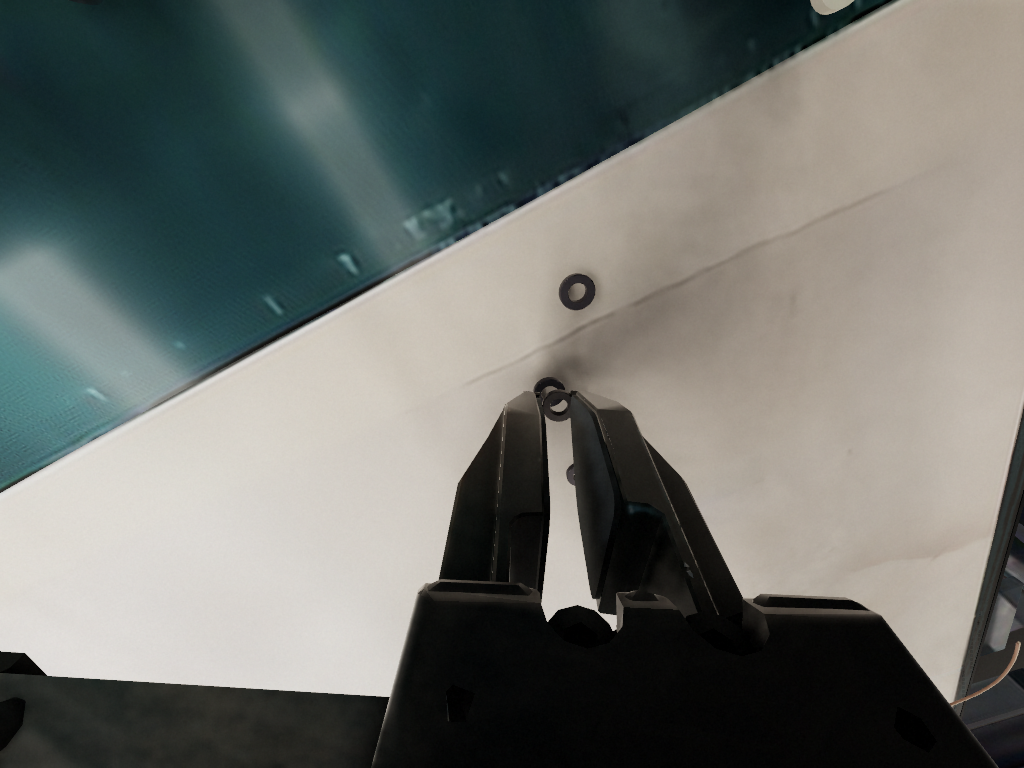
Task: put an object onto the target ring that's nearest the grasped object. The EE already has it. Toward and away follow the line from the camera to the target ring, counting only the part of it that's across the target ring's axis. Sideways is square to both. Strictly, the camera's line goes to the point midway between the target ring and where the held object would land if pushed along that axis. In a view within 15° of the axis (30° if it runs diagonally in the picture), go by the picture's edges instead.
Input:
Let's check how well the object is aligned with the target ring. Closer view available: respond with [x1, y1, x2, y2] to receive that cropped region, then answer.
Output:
[500, 350, 600, 450]
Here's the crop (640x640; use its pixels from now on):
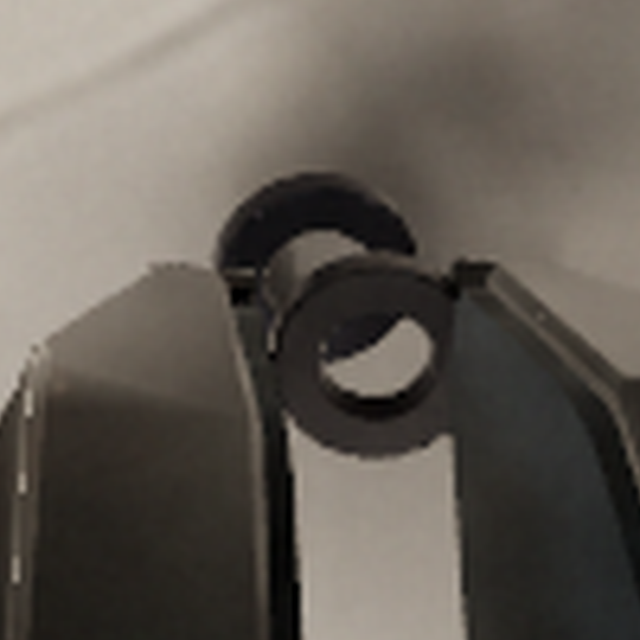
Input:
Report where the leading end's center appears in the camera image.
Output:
(374, 346)
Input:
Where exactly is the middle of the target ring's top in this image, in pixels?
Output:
(318, 281)
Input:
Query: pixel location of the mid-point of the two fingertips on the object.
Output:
(374, 310)
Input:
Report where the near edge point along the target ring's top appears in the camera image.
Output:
(285, 197)
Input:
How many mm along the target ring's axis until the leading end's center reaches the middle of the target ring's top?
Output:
3.6 mm
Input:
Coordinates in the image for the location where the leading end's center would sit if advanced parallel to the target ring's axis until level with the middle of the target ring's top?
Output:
(358, 306)
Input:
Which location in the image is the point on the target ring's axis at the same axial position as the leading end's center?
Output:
(333, 320)
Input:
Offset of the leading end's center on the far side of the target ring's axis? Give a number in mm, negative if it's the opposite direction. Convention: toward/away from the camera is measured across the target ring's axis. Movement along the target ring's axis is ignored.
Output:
2.1
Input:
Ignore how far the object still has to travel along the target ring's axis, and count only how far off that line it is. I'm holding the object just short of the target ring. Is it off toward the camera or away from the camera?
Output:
It's off away from the camera.
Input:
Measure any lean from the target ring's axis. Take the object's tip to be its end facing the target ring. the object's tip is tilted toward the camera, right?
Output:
no
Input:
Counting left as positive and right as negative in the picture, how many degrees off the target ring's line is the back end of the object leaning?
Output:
5°
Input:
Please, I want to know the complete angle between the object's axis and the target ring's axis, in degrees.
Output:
10°
